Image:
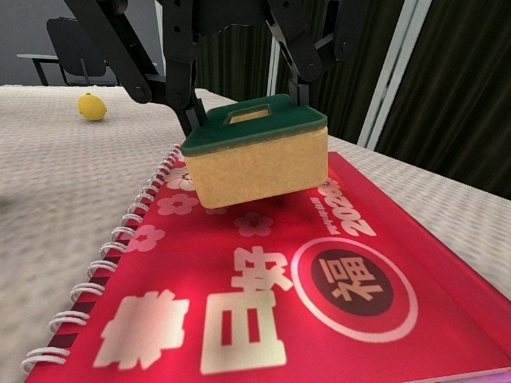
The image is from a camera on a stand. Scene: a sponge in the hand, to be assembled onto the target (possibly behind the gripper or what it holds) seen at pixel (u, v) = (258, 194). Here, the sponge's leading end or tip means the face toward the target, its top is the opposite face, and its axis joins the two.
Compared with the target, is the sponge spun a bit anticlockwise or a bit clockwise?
clockwise
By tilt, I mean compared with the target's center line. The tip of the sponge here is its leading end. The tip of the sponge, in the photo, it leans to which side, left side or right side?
right
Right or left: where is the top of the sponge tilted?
left
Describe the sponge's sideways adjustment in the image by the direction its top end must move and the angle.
Right, 14°
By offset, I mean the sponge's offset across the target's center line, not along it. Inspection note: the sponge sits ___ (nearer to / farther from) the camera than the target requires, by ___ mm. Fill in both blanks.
Farther from, 19.8 mm
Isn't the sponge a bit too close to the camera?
No
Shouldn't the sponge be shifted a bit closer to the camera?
Yes
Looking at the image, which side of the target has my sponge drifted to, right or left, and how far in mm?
Left, 2.6 mm
